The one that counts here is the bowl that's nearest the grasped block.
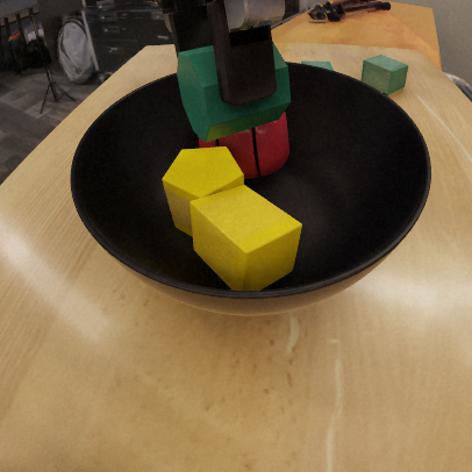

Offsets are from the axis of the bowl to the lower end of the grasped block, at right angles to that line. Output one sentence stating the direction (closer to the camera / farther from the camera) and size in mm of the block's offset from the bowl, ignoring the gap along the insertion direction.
The block is 3.8 mm closer to the camera.

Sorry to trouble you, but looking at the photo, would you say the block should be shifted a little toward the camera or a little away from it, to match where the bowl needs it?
away

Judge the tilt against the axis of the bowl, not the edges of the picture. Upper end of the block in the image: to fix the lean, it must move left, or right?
right

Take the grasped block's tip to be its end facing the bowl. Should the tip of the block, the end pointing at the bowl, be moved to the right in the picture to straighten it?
No

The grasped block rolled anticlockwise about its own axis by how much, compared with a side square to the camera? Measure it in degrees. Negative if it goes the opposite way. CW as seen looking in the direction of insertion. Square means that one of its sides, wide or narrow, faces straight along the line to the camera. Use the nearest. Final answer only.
22.7

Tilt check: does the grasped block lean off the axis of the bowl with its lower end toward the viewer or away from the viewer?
toward
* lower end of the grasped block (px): x=236, y=125
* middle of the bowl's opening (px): x=249, y=128
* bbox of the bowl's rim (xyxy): [76, 63, 423, 290]
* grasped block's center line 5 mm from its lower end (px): x=235, y=115
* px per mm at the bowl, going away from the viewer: 1.2
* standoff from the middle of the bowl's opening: 4.2 mm
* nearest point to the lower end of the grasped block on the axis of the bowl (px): x=249, y=120
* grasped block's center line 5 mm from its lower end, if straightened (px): x=235, y=116
